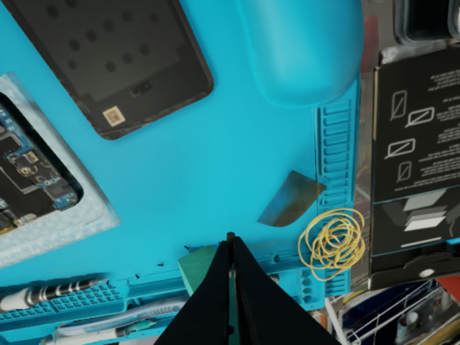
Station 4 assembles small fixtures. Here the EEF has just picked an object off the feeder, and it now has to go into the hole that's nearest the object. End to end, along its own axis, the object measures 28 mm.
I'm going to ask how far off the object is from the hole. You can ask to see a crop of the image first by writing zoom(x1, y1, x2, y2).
zoom(160, 175, 330, 345)
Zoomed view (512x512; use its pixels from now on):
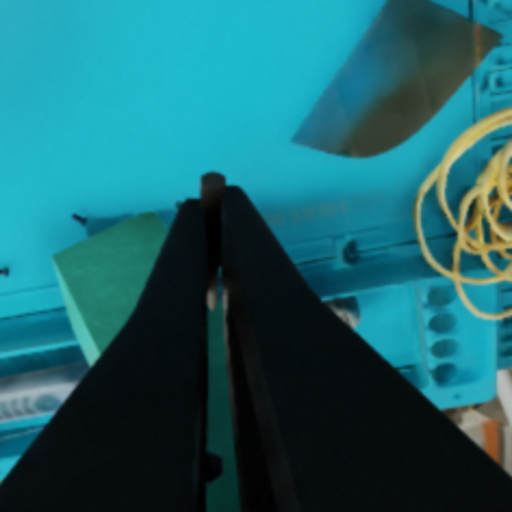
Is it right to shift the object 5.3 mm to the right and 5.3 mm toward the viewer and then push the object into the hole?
Not yet. That move goes the wrong way. Swing the object's tail end 7° to the left, pivoting on its leading end. Shift the object 5.3 mm to the left and 5.3 mm toward the viewer. Then slide it straight in.
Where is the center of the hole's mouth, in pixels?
(208, 466)
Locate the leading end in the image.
(211, 308)
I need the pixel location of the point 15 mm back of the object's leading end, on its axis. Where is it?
(212, 241)
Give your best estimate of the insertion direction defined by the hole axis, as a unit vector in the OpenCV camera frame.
[0.12, 0.89, 0.44]
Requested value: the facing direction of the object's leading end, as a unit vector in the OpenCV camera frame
[-0.01, 0.89, 0.45]
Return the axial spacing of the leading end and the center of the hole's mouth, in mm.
32.9
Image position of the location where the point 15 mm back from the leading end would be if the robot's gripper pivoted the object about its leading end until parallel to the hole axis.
(200, 241)
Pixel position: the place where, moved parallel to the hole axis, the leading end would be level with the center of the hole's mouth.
(232, 431)
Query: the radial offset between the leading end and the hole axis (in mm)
7.5
